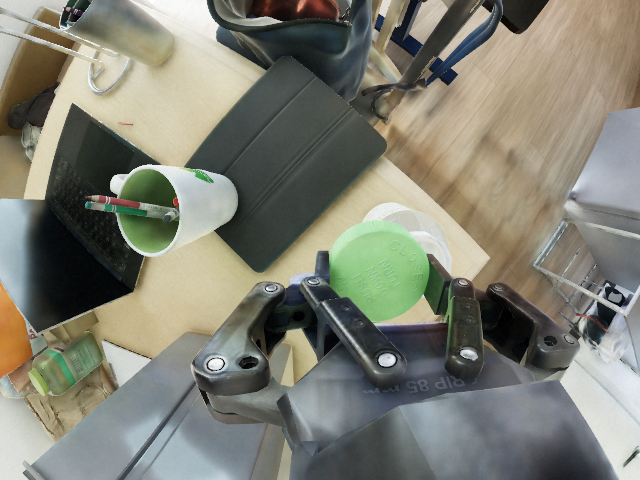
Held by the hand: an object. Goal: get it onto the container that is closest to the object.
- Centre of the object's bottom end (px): [374, 265]
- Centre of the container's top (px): [420, 267]
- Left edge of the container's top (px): [387, 267]
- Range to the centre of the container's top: 21.9 cm
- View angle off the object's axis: 28°
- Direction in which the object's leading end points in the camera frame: [0.03, -0.35, 0.93]
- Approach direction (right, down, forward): [0.09, -0.20, 0.98]
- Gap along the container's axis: 37.9 mm
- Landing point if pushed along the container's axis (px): [369, 251]

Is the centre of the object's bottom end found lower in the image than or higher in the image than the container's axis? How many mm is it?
Higher, 12.7 mm

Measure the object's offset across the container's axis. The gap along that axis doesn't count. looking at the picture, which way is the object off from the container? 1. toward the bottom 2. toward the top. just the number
2

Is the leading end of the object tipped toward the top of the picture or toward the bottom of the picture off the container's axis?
Up

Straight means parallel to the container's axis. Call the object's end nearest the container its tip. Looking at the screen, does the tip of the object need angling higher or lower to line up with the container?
Lower

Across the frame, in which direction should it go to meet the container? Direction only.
right

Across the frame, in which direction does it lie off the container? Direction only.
left
